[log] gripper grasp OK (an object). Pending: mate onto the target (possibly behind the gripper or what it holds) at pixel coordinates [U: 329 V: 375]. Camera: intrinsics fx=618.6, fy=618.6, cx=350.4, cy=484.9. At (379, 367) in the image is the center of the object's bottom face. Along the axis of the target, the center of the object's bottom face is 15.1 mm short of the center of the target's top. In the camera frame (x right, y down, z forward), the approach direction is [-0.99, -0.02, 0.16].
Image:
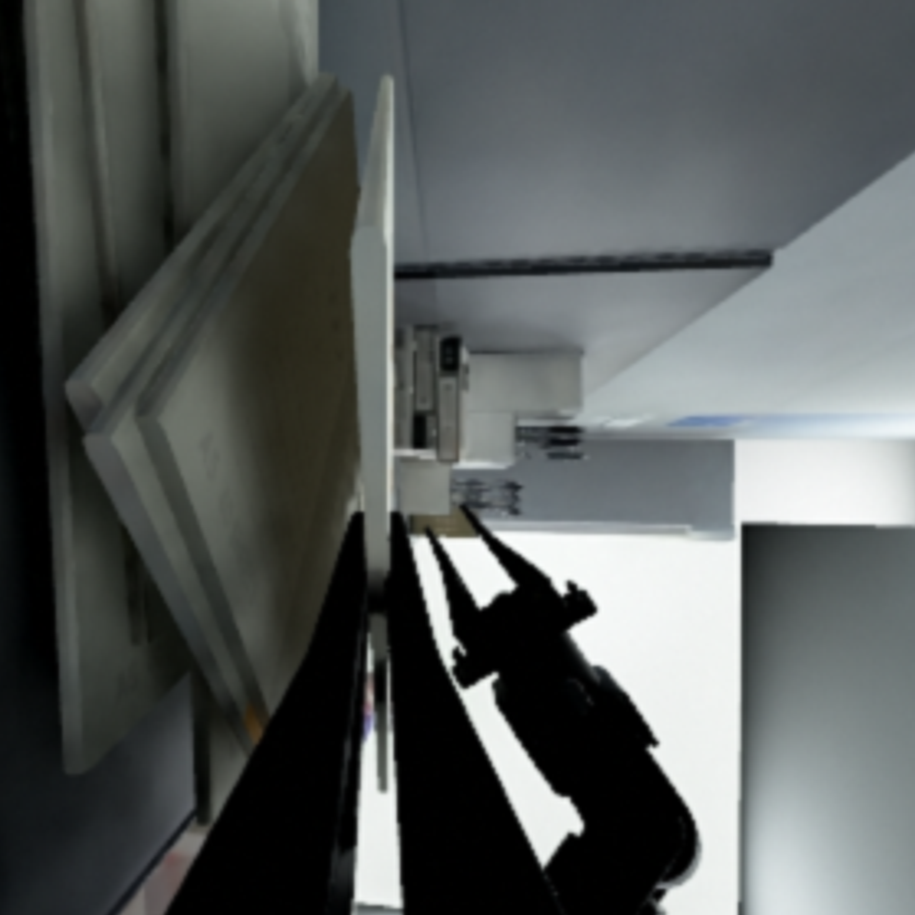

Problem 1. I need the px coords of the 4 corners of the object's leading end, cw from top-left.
(380, 75), (386, 400), (378, 792), (348, 227)

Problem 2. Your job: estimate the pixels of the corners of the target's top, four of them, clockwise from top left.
(351, 84), (374, 362), (296, 780), (158, 418)

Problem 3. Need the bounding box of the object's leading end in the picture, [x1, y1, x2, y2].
[348, 75, 386, 792]

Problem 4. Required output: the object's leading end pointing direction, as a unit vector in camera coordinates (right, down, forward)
[-1.00, 0.01, 0.08]

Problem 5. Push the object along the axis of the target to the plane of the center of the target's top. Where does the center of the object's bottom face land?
(332, 368)

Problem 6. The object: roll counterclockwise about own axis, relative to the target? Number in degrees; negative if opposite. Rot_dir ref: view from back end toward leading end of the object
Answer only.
-5.4

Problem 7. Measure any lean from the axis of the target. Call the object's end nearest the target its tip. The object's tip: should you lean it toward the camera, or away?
away

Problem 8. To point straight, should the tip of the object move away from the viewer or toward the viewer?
away

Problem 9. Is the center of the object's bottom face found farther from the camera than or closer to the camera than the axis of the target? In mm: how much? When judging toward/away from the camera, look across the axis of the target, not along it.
Hard to tell from this view: probably between 2.0 mm closer and 20.0 mm farther. A closer look or another angle would help.
